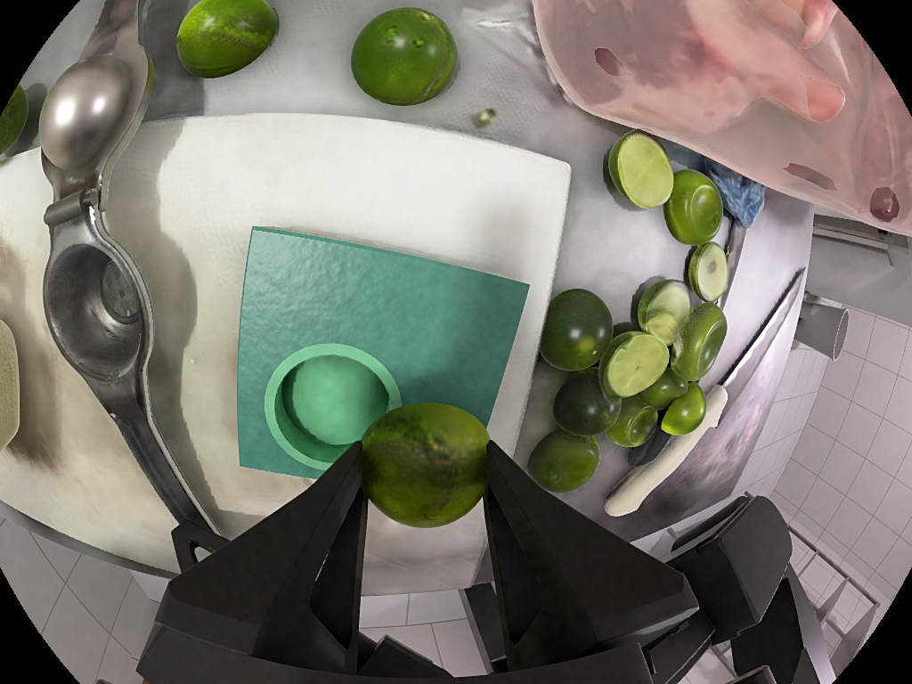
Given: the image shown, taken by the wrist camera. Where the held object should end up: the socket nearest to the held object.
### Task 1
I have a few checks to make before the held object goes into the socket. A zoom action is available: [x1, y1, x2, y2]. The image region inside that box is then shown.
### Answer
[250, 170, 730, 650]
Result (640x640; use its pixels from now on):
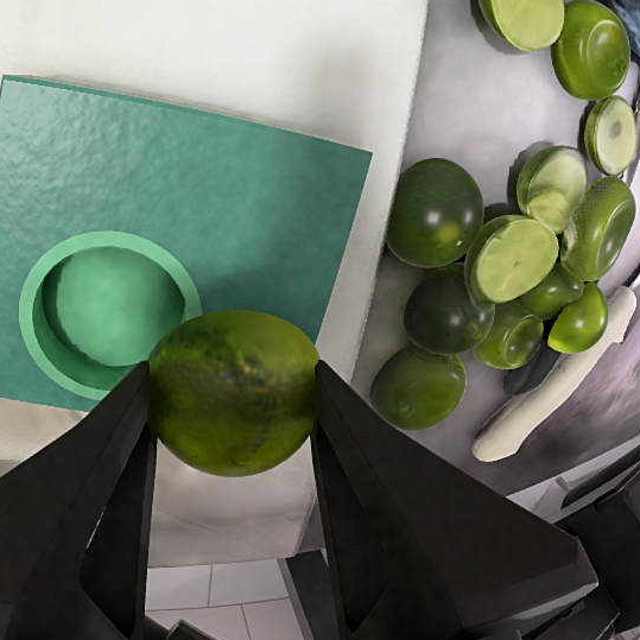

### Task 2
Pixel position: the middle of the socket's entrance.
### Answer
(109, 324)

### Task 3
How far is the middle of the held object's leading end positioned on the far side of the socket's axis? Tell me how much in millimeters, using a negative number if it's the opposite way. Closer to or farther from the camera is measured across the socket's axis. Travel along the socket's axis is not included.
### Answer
6

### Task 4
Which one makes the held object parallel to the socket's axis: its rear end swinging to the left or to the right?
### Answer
Right

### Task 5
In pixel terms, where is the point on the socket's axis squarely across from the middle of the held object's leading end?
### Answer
(103, 375)

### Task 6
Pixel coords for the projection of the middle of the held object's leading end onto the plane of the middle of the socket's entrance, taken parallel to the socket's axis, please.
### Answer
(218, 335)

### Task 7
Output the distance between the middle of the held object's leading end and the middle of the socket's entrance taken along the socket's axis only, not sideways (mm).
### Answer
25 mm

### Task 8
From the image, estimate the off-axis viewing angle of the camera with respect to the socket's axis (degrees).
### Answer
30°

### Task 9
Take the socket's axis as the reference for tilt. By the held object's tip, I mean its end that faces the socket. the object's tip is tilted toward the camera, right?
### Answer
yes

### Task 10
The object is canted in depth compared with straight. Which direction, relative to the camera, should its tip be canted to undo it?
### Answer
Away from the camera

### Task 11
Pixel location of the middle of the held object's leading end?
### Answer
(233, 385)

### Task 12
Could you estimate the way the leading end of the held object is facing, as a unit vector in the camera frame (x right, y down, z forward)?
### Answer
[-0.12, -0.40, 0.91]

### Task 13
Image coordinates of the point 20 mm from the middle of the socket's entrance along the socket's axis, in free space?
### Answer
(104, 364)
